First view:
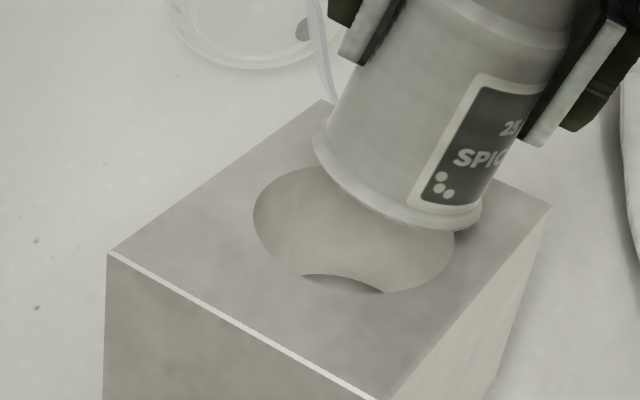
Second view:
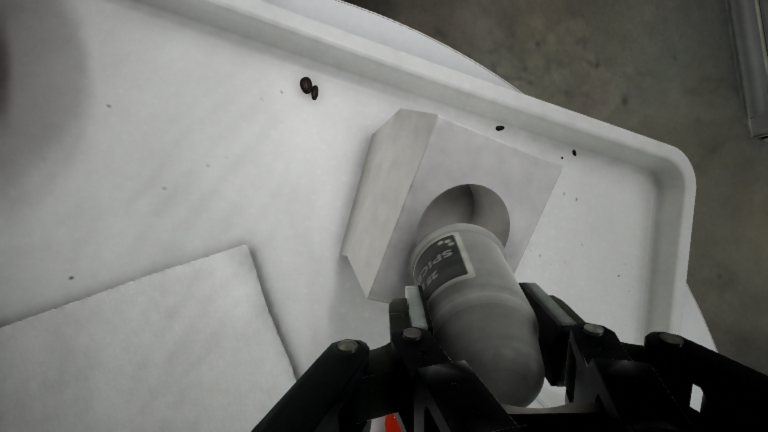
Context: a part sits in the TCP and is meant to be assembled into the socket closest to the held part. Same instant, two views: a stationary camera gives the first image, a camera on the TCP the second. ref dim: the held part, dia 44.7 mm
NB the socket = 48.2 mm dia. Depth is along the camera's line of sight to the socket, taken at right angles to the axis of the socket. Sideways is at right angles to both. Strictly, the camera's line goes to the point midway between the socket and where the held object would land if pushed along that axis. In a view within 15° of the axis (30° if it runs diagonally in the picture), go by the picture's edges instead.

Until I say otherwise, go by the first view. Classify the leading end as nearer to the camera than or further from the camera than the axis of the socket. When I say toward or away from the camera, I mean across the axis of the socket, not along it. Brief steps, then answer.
The first view: leading end at [394, 176], socket at [354, 224]
The second view: leading end at [456, 265], socket at [464, 234]
Let g be the gap along the axis, d the offset away from the first view's camera, and s the offset to the right in the first view
s ≈ 7.0 mm
In the first view it looks 13.2 mm out along the axis: 0.79 g + 0.61 d - 0.01 s = 13.2
In the second view it looks 13.5 mm across the axis (down is positive): 0.76 d + 0.65 s = 13.5
Solving: g = 7.7 mm, d = 11.8 mm
=> Further

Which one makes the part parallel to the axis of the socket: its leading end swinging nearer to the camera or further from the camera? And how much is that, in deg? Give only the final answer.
6 degrees further

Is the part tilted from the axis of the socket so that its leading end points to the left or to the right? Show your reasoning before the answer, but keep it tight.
Leading end at [394, 176]
30 mm back along its center line: [450, 73]
If it were straight, that would be at [418, 69]
The difference has a component of 32.7 px to the right
At about 4.43 px/mm, that's 32.7 / 4.43 = 7.4 mm
Its back end leans asin(7.4 / 30) = 14° that way, so its leading end points to the left
=> Left
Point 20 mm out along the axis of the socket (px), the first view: [368, 155]
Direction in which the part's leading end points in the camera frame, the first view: [-0.39, 0.77, 0.50]
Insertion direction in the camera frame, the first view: [-0.14, 0.79, 0.59]
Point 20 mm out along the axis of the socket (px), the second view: [484, 249]
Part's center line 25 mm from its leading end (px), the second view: [467, 297]
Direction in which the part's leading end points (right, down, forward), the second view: [-0.02, -0.40, 0.91]
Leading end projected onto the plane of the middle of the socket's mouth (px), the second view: [449, 259]
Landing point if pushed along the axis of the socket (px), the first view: [388, 201]
